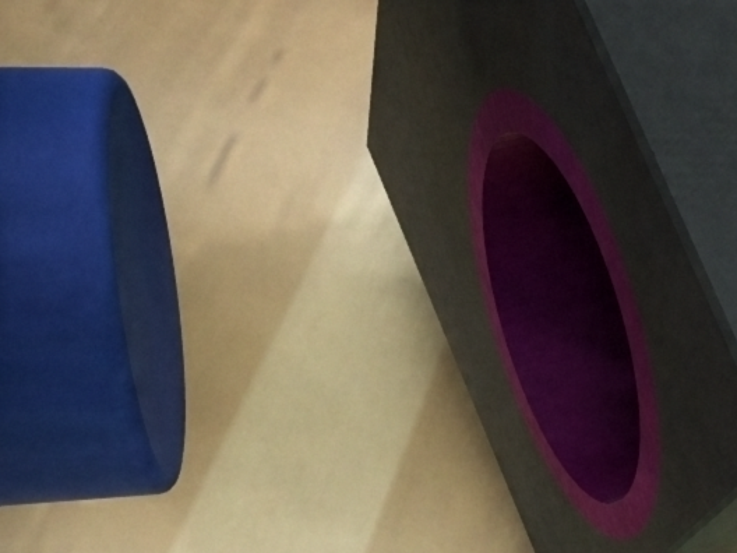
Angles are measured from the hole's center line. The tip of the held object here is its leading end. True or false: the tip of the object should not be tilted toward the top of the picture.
False

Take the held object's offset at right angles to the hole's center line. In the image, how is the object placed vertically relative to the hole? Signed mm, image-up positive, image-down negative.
+14.1 mm

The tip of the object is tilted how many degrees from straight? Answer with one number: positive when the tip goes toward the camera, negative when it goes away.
+10°

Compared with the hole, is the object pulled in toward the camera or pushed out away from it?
Pulled in
